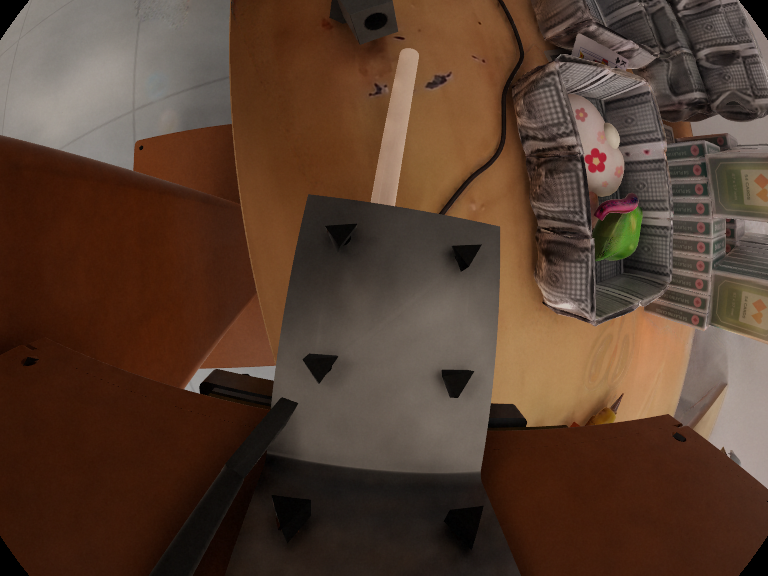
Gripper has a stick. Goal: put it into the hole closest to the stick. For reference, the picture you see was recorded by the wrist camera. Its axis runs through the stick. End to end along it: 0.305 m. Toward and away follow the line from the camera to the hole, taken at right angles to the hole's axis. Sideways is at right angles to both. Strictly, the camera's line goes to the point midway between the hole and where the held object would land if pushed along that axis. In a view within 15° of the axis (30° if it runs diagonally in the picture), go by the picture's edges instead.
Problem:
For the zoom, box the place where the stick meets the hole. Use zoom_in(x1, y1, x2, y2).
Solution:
zoom_in(310, 0, 460, 150)
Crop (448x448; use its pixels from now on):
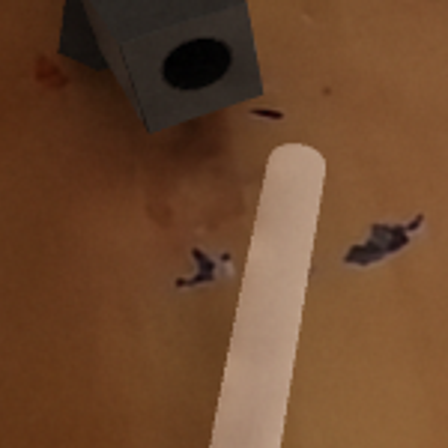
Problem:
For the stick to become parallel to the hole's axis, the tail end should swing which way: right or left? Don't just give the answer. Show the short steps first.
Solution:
Leading end at x=297, y=162
50 mm back along its center line: x=268, y=361
If it were straight, that would be at x=411, y=352
The difference has a component of 127.3 px left
At about 5.93 px/mm, that's 127.3 / 5.93 = 21.5 mm
Its tail end leans asin(21.5 / 50) = 25° that way, so its leading end points right
Final answer: right
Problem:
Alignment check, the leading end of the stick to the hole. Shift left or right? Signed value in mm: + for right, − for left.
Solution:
-5.8
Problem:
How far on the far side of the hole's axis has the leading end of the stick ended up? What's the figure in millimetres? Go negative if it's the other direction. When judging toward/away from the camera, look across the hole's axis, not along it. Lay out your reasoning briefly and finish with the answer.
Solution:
Leading end at x=297, y=162, hole at x=197, y=64
Gap along the axis ≈ 33.5 mm
Pushed straight in, it lands at x=233, y=69
Its miss has a component of 22.3 px to the far side
Scale that way ≈ 3.4 px/mm
Offset = 22.3 / 3.4 = 6.6 mm
Final answer: 6.6
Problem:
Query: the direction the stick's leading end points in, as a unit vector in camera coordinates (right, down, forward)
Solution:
[0.13, -0.99, 0.07]
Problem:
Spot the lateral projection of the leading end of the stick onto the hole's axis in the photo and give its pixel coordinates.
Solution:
x=258, y=157
